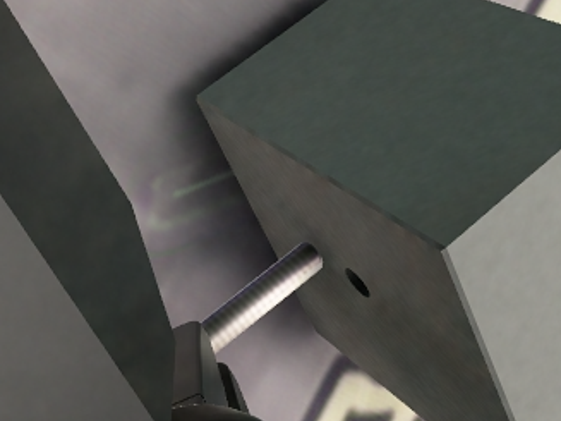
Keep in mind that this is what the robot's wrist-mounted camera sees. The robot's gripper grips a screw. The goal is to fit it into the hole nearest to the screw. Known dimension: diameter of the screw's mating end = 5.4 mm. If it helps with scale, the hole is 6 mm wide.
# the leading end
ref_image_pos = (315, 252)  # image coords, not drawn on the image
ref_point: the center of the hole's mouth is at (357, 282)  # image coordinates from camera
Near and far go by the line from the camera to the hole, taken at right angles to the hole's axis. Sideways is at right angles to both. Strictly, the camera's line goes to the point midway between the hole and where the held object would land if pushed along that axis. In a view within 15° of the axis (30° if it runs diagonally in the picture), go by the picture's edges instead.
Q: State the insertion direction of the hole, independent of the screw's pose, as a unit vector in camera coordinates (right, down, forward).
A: [0.77, -0.56, 0.31]
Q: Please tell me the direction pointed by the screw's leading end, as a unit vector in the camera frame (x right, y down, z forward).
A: [0.77, -0.56, 0.30]
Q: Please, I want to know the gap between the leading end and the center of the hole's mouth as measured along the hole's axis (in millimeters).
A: 1.4 mm
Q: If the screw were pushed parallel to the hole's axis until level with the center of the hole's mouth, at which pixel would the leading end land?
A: (321, 247)
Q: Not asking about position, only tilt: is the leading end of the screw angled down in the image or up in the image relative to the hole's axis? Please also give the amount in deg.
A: down, 1°
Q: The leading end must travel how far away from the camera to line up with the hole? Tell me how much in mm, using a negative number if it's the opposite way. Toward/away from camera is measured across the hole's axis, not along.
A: -3.7
